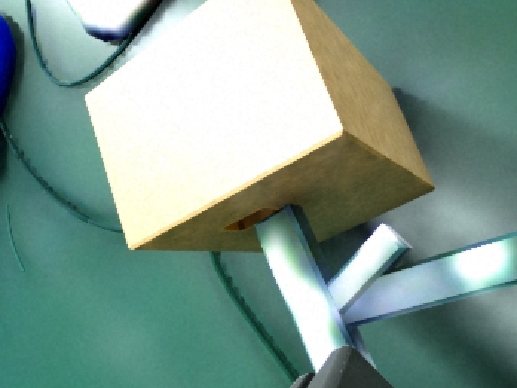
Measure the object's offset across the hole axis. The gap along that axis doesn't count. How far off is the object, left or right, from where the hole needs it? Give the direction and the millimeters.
5 mm right

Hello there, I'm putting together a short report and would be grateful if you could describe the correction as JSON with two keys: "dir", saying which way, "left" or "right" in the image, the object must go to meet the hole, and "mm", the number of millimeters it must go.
{"dir": "left", "mm": 5}

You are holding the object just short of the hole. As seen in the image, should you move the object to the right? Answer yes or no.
No
